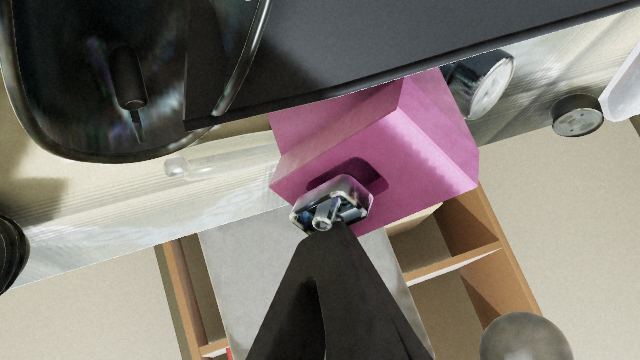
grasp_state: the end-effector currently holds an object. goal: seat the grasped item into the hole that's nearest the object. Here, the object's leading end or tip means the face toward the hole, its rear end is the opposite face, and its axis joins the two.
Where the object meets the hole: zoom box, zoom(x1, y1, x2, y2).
zoom(250, 90, 460, 300)
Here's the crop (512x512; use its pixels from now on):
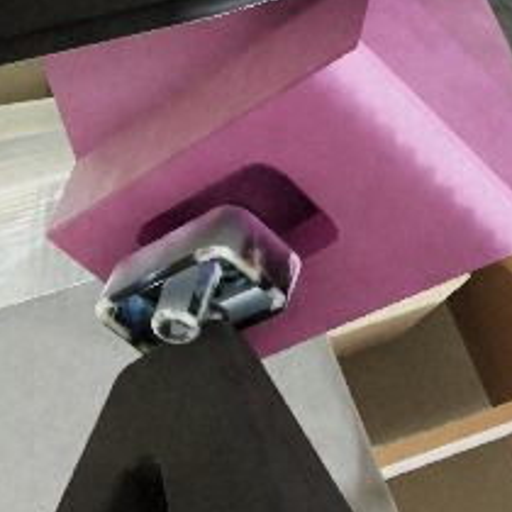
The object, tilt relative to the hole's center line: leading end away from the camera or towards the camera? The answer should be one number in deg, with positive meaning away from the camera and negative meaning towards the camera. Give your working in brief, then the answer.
If it were straight, the object would be seen about 50° from end-on
It's seen about 51° from end-on
Its rear end leans 51 - 50 = 1° away from the camera, so its leading end points towards the camera
Final answer: -1
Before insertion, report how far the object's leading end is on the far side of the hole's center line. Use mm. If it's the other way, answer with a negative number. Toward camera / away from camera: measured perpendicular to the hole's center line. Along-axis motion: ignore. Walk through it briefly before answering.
Leading end at (205, 259), hole at (235, 236)
Gap along the axis ≈ 1.9 mm
Pushed straight in, it lands at (209, 245)
Its miss has a component of 16.4 px away from the camera
Scale that way ≈ 6.53 px/mm
Offset = 16.4 / 6.53 = 2.5 mm
Final answer: 2.5
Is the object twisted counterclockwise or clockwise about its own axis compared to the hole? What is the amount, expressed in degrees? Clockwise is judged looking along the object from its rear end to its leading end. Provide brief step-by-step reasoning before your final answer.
Across its leading end, its midline runs from (166, 227) to (243, 290)
Matched to the hole, that would run from (165, 227) to (244, 290)
So it's rolled about 1° clockwise
Final answer: 1° clockwise
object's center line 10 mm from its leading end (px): (183, 339)
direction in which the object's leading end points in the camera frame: [0.22, -0.73, 0.65]
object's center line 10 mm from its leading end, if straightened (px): (181, 338)
